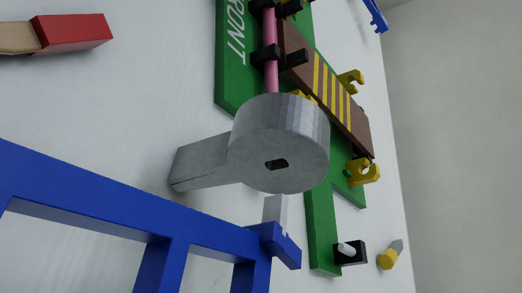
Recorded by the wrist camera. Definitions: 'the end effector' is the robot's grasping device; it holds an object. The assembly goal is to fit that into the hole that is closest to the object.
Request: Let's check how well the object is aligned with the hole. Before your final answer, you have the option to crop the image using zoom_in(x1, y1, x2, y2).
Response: zoom_in(240, 120, 390, 270)
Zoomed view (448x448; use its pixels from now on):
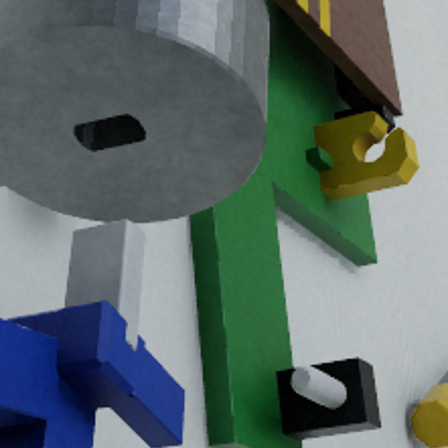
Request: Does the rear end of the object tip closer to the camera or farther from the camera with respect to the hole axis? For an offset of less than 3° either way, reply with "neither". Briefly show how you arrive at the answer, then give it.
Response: Leading end at (109, 234)
20 mm back along its center line: (96, 359)
If it were straight, that would be at (93, 356)
The difference has a component of 2.8 px farther from the camera
At about 3.82 px/mm, that's 2.8 / 3.82 = 0.7 mm
Its rear end leans asin(0.7 / 20) = 2° that way, so its leading end points closer to the camera
=> neither
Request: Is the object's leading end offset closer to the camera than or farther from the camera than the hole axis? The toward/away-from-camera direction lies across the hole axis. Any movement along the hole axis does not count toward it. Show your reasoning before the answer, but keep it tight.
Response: Leading end at (109, 234), hole at (109, 133)
Gap along the axis ≈ 20.1 mm
Pushed straight in, it lands at (123, 128)
Its miss has a component of 6.4 px closer to the camera
Scale that way ≈ 4.15 px/mm
Offset = 6.4 / 4.15 = 1.5 mm
=> closer
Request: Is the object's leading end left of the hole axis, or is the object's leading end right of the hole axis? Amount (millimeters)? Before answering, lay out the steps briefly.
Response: Leading end at (109, 234), hole at (109, 133)
Gap along the axis ≈ 20.1 mm
Pushed straight in, it lands at (123, 128)
Its miss has a component of 12.7 px right
Scale that way ≈ 6.48 px/mm
Offset = 12.7 / 6.48 = 2.0 mm
=> 2.0 mm right
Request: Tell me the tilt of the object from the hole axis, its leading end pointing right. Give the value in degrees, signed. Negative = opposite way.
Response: -1
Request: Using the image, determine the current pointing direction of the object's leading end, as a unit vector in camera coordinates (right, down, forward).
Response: [0.11, -0.76, 0.64]
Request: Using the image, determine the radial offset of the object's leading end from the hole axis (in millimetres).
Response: 2.5
